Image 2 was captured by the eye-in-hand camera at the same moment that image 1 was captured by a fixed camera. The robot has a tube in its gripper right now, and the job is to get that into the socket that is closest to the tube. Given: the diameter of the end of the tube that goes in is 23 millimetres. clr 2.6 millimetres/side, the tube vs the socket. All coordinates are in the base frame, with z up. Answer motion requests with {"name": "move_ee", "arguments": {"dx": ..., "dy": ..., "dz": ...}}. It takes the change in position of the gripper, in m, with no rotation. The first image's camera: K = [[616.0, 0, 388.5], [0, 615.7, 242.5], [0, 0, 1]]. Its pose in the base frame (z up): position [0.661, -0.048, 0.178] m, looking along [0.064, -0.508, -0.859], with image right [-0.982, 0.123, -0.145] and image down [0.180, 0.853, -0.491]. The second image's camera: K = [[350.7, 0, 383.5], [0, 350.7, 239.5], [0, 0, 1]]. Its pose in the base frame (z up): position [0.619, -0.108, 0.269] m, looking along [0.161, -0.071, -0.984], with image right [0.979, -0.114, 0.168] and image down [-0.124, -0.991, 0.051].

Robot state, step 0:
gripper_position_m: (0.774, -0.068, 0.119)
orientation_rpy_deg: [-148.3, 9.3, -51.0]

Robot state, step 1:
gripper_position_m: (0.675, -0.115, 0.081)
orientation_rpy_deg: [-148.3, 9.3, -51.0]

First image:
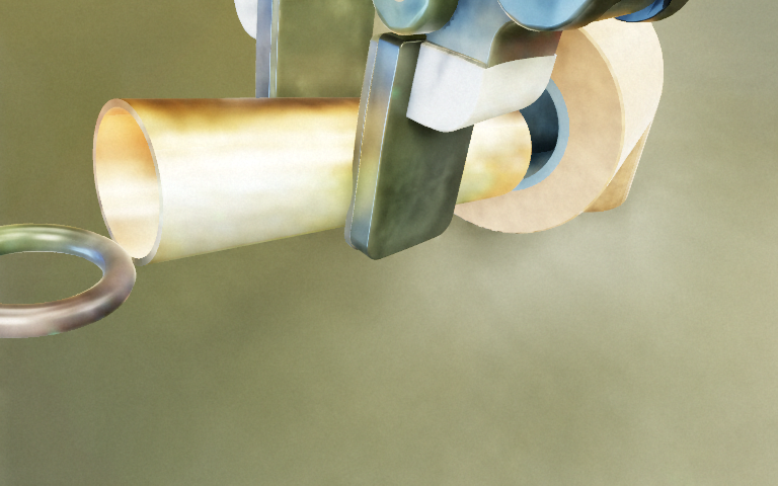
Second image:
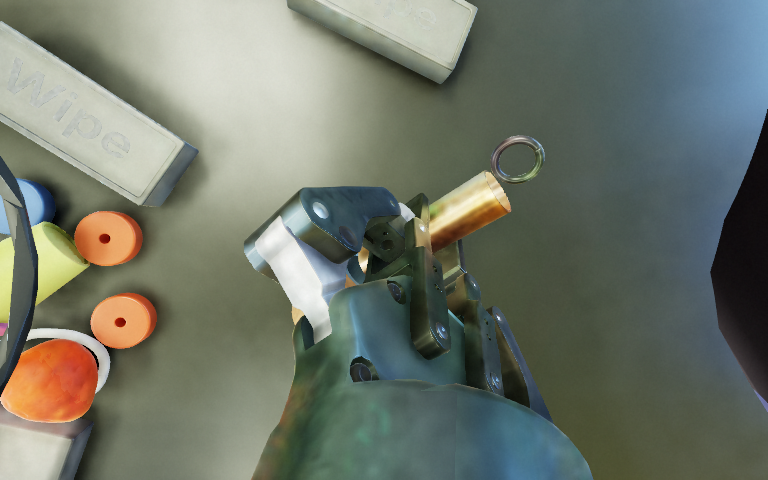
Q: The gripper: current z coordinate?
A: 0.081 m

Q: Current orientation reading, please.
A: [-148.3, 9.3, -51.0]

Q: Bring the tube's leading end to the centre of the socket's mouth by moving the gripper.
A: {"name": "move_ee", "arguments": {"dx": -0.003, "dy": -0.005, "dz": 0.002}}

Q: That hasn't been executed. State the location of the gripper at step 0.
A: (0.774, -0.068, 0.119)
